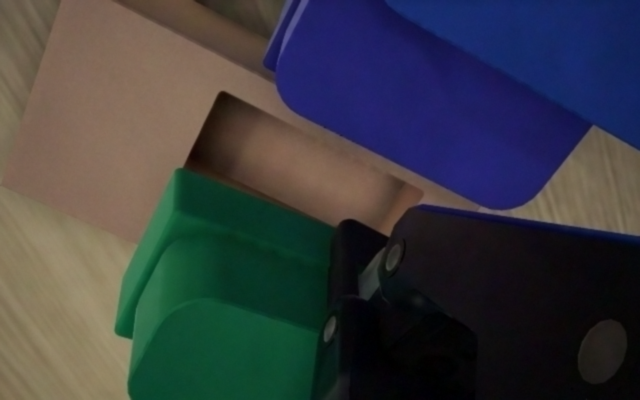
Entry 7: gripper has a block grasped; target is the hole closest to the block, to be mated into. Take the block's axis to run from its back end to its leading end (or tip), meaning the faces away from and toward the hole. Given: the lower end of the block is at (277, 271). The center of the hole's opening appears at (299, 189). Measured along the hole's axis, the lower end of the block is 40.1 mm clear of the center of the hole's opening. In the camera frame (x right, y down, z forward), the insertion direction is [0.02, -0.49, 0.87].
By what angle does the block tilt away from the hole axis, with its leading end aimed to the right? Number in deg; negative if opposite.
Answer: -11
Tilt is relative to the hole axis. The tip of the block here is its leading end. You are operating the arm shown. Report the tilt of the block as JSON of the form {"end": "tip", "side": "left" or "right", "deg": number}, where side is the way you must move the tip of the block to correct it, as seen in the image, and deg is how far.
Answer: {"end": "tip", "side": "right", "deg": 11}
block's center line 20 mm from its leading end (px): (288, 327)
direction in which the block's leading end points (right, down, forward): [-0.17, -0.49, 0.86]
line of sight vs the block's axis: 36°
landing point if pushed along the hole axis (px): (288, 188)
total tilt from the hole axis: 11°
